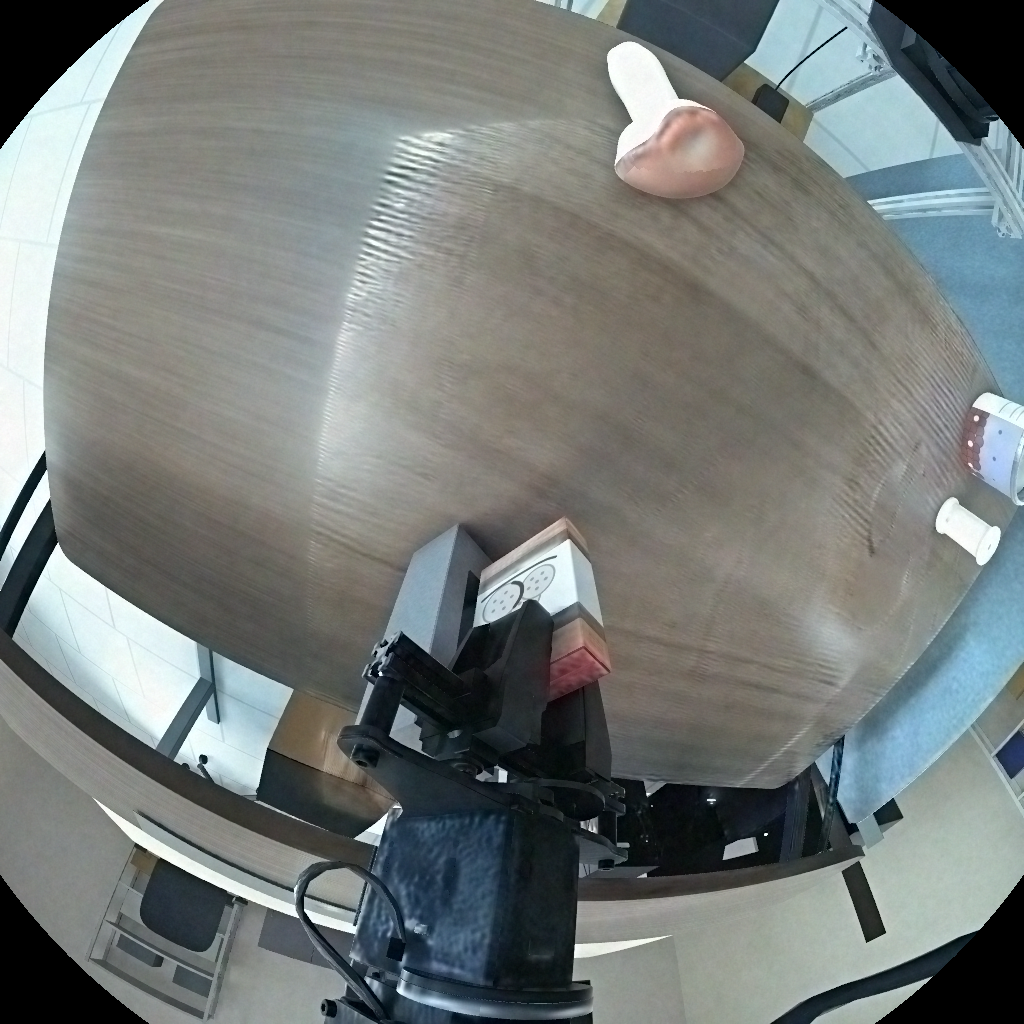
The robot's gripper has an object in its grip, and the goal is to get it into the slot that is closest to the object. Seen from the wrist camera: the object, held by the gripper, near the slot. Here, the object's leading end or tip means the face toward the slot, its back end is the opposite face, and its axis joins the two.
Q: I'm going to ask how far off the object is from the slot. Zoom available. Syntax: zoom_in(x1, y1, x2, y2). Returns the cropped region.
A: zoom_in(370, 480, 710, 820)
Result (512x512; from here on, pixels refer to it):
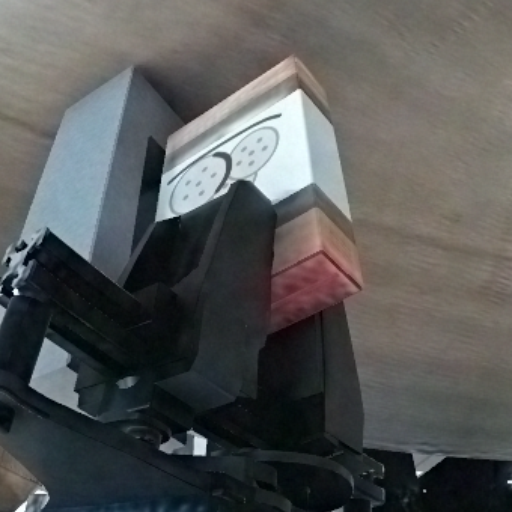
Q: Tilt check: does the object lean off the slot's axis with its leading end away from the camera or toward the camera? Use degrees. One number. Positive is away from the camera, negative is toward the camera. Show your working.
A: Leading end at (173, 237)
30 mm back along its center line: (267, 184)
If it were straight, that would be at (271, 185)
The difference has a component of 2.5 px toward the camera
At about 1.23 px/mm, that's 2.5 / 1.23 = 2.0 mm
Its back end leans asin(2.0 / 30) = 4° that way, so its leading end points away from the camera
Final answer: +4
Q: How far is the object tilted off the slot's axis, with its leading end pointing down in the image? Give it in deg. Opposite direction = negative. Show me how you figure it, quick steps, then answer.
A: Leading end at (173, 237)
30 mm back along its center line: (267, 184)
If it were straight, that would be at (271, 185)
The difference has a component of 2.4 px up in the image
At about 4.1 px/mm, that's 2.4 / 4.1 = 0.6 mm
Its back end leans asin(0.6 / 30) = 1° that way, so its leading end points down in the image
Final answer: +1
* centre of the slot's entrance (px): (156, 236)
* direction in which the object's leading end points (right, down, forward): [-0.78, 0.54, 0.32]
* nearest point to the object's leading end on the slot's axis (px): (168, 229)
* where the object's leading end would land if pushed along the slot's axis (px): (161, 244)
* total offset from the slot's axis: 2.6 mm
